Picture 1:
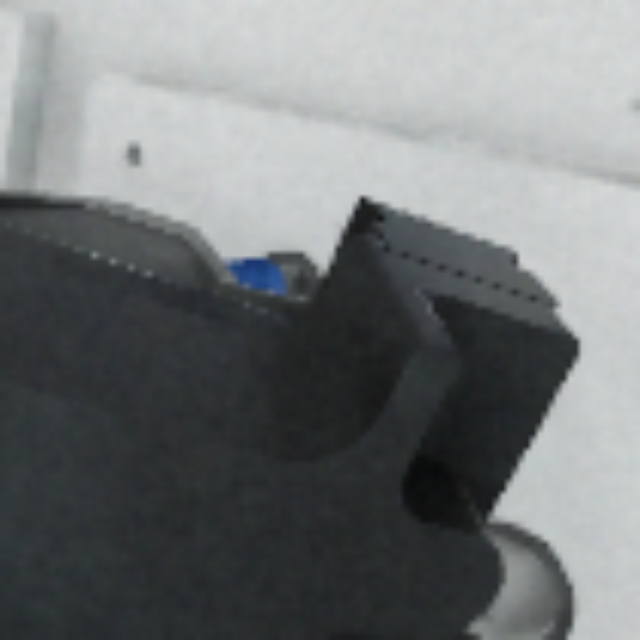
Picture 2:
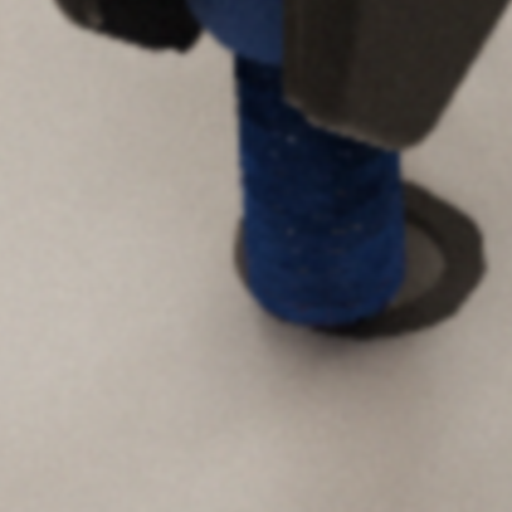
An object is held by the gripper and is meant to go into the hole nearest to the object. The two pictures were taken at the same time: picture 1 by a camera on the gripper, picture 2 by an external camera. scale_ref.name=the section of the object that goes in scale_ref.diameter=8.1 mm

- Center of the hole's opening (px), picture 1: (286, 297)
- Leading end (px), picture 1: (261, 287)
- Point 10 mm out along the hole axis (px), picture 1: (248, 308)
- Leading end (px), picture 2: (327, 280)
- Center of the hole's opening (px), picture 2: (359, 255)
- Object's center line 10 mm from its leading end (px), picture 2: (318, 138)
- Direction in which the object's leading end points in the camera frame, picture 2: [0.09, 0.69, 0.72]
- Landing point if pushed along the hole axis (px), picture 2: (326, 296)
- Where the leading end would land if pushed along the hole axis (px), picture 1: (265, 286)

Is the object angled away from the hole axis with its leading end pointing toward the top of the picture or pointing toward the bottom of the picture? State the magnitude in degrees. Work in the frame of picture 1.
Down, 4 degrees

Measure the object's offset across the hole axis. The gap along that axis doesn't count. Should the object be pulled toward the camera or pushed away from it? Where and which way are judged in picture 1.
pulled

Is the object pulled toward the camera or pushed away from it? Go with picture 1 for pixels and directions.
pushed

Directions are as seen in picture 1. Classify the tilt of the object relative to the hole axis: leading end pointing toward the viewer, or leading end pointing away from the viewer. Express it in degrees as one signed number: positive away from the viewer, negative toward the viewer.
-3
